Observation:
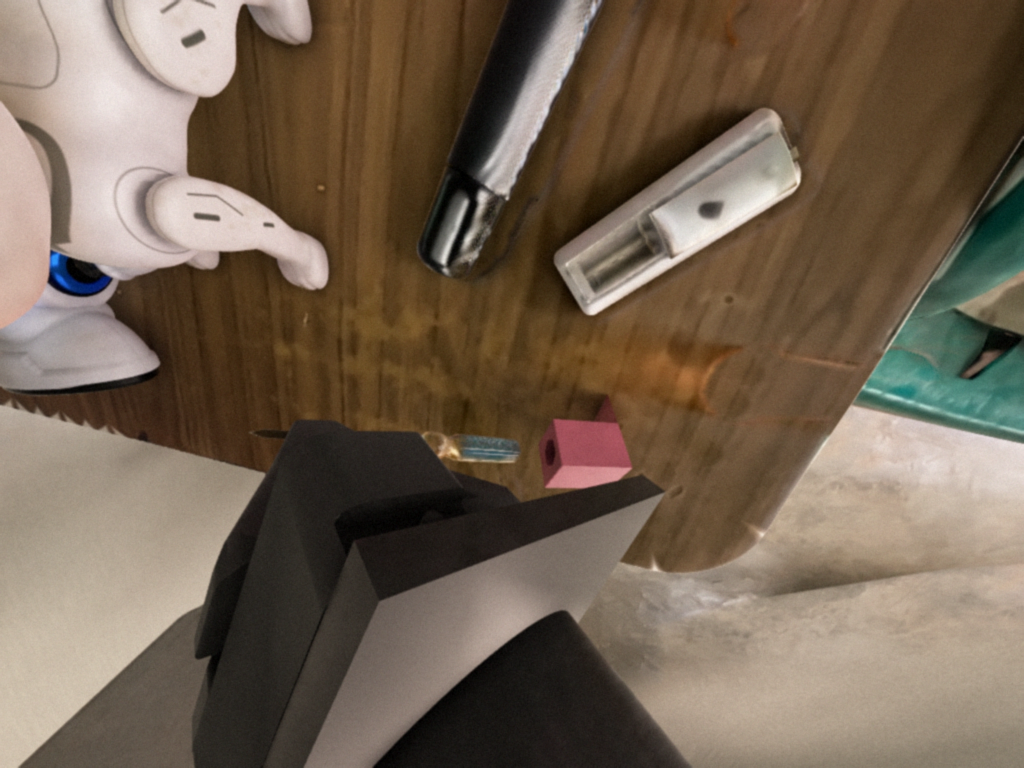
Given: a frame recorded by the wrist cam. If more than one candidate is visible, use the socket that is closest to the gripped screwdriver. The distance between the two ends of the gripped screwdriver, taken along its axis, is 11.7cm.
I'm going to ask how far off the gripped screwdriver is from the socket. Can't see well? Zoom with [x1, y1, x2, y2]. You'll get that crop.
[420, 390, 580, 550]
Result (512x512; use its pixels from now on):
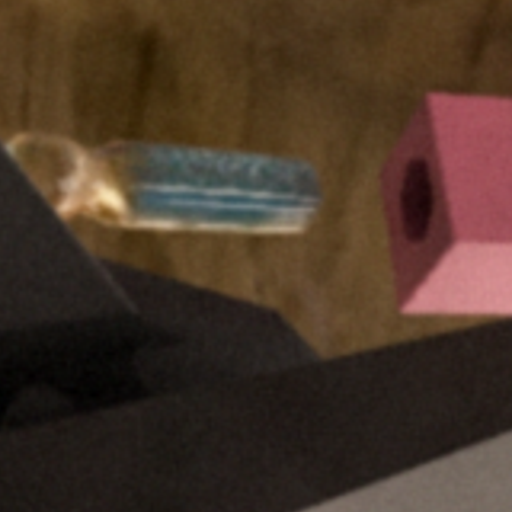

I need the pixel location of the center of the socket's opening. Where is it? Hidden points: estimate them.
[416, 200]

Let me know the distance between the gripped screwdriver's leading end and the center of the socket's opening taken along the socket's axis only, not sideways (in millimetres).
17.7

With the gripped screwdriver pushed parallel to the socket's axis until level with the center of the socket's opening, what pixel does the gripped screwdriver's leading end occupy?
[403, 200]

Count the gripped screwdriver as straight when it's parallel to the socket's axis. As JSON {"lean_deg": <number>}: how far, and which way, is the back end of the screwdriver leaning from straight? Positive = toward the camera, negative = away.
{"lean_deg": 28}

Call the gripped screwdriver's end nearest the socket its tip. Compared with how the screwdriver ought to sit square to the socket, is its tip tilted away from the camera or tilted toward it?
Away from the camera

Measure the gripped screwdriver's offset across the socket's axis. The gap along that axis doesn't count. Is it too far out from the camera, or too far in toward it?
Too far out from the camera, 6.1 mm.

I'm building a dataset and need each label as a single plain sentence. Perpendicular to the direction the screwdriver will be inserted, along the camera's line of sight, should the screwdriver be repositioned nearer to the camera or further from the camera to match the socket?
It should be repositioned nearer to the camera.
